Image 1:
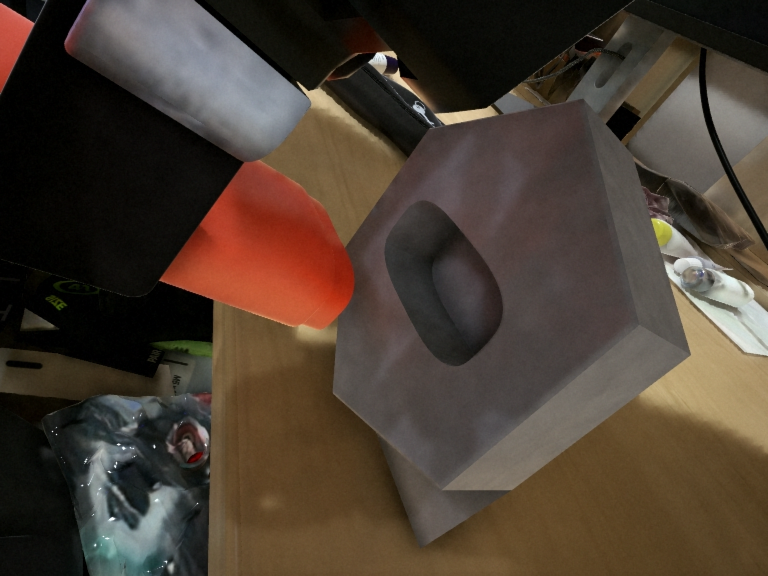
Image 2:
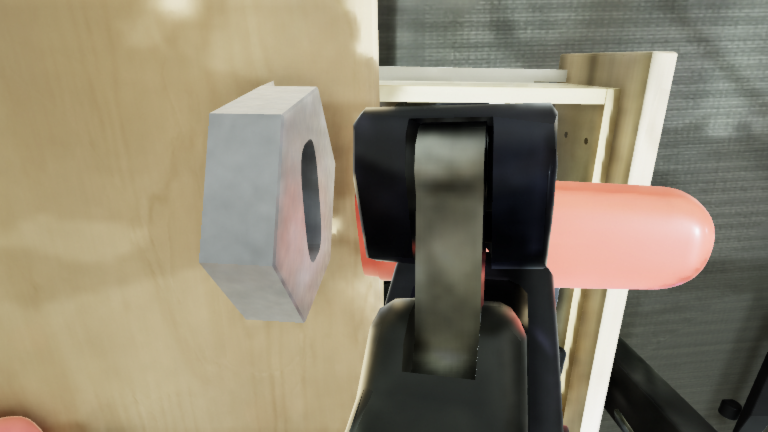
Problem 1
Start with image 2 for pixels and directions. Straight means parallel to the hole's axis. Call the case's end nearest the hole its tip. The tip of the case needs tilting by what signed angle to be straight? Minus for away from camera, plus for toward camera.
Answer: +8.6°

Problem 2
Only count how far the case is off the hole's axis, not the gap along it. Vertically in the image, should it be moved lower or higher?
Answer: Higher

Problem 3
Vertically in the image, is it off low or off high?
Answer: Low

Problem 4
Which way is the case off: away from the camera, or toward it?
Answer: away

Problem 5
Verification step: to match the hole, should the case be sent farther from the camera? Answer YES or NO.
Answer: NO
